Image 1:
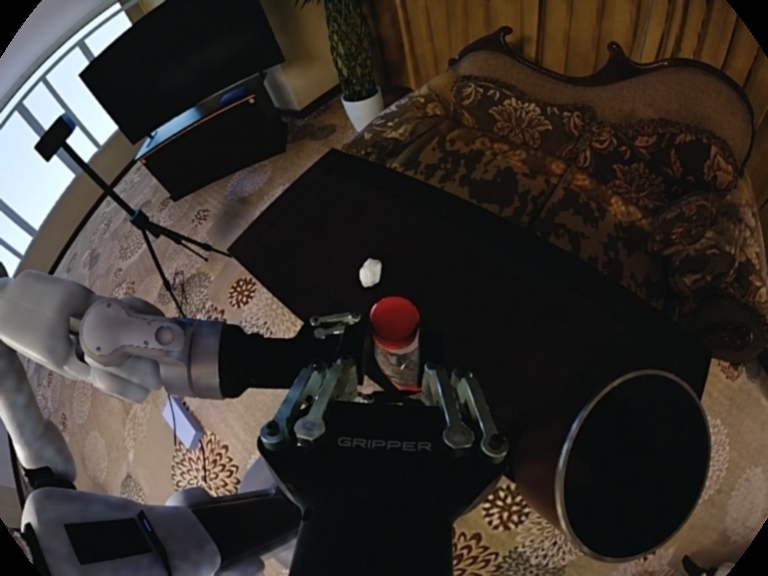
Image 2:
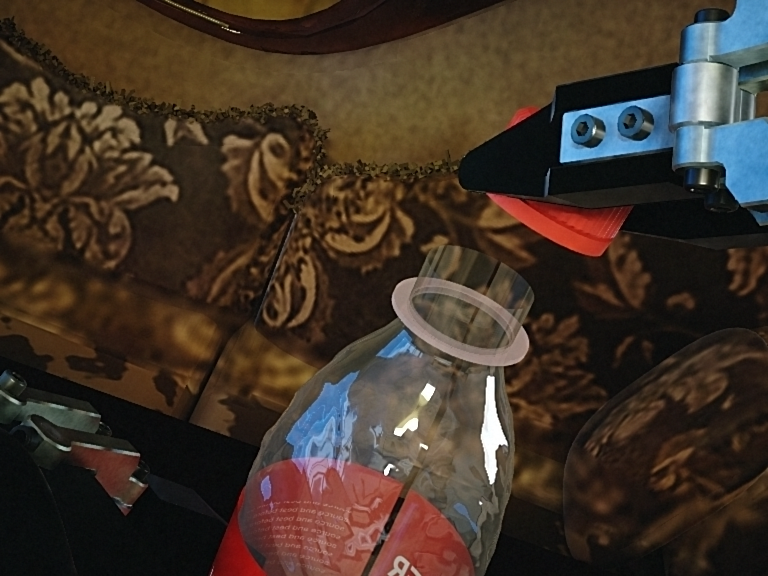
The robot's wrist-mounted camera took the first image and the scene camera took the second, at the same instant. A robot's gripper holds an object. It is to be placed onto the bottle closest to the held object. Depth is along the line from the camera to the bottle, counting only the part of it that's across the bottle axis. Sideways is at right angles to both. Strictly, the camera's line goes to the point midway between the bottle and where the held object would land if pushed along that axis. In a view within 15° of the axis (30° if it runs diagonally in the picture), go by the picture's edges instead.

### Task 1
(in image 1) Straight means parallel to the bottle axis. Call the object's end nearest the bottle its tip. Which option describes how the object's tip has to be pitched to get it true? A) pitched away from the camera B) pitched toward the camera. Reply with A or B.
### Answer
B
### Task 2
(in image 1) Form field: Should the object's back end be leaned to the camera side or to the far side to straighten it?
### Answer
The back end should be leaned 4.7° to the far side.
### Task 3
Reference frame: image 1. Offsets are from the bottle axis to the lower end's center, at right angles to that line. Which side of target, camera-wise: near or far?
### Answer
Near.
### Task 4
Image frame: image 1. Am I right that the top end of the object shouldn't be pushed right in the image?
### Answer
Yes
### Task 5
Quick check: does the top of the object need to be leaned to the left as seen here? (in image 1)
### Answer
Yes.
